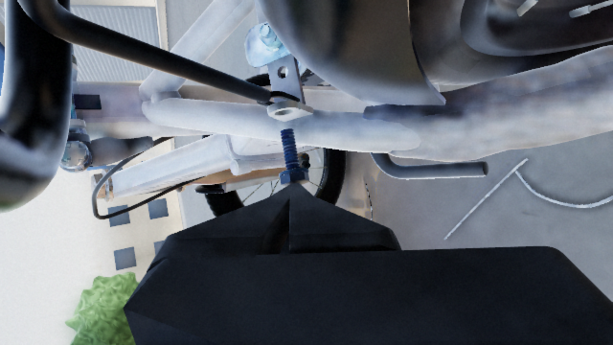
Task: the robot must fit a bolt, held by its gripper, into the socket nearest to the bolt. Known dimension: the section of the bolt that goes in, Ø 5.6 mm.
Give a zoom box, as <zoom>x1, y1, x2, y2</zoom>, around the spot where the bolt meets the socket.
<zoom>230, 90, 340, 200</zoom>
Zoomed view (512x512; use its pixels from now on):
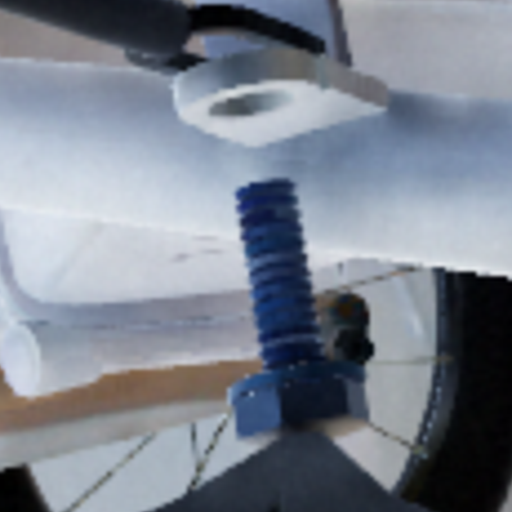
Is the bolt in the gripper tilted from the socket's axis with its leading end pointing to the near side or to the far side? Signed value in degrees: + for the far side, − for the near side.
7
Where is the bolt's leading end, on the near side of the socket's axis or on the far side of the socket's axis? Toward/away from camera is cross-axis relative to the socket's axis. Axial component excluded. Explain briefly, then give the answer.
Leading end at (264, 191), socket at (250, 104)
Gap along the axis ≈ 6.1 mm
Pushed straight in, it lands at (252, 123)
Its miss has a component of 19.5 px to the far side
Scale that way ≈ 3.07 px/mm
Offset = 19.5 / 3.07 = 6.4 mm
Answer: Far side
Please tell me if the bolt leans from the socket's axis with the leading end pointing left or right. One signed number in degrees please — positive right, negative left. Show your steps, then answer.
Leading end at (264, 191)
20 mm back along its center line: (302, 413)
If it were straight, that would be at (305, 416)
The difference has a component of 2.1 px left
At about 11.74 px/mm, that's 2.1 / 11.74 = 0.2 mm
Its back end leans asin(0.2 / 20) = 1° that way, so its leading end points right
Answer: 1
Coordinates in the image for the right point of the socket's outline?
(293, 97)
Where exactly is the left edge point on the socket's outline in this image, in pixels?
(207, 111)
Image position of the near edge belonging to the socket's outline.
(248, 92)
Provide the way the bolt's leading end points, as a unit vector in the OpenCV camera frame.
[-0.17, -0.96, 0.20]
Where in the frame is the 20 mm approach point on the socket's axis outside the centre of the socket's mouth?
(292, 338)
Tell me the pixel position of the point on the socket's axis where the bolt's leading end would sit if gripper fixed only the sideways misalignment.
(263, 175)
